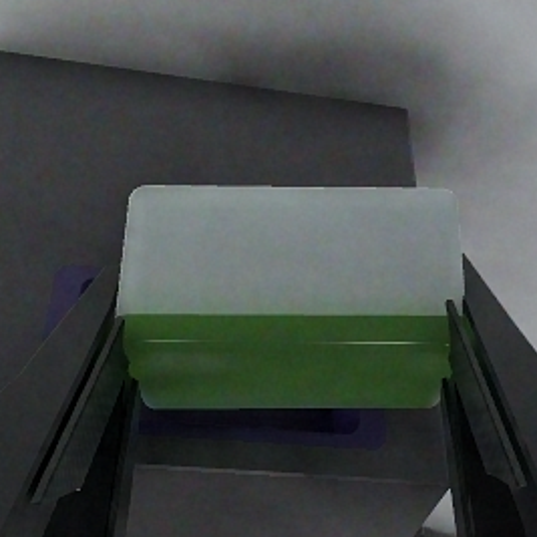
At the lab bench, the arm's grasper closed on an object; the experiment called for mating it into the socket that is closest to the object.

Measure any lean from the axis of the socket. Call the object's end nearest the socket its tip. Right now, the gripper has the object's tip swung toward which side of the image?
Right
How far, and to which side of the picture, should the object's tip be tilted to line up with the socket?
8° to the left
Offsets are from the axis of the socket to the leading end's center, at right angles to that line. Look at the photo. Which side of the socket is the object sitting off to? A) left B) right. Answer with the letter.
B
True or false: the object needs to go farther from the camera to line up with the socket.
False
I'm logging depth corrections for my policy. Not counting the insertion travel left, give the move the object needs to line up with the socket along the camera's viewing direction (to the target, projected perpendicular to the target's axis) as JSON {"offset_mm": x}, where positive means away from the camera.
{"offset_mm": -3.3}
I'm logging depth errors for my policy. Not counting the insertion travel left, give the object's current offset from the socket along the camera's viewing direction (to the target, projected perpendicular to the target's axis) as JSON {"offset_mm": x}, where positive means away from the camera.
{"offset_mm": 3.3}
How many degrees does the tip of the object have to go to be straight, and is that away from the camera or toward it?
16°, toward the camera
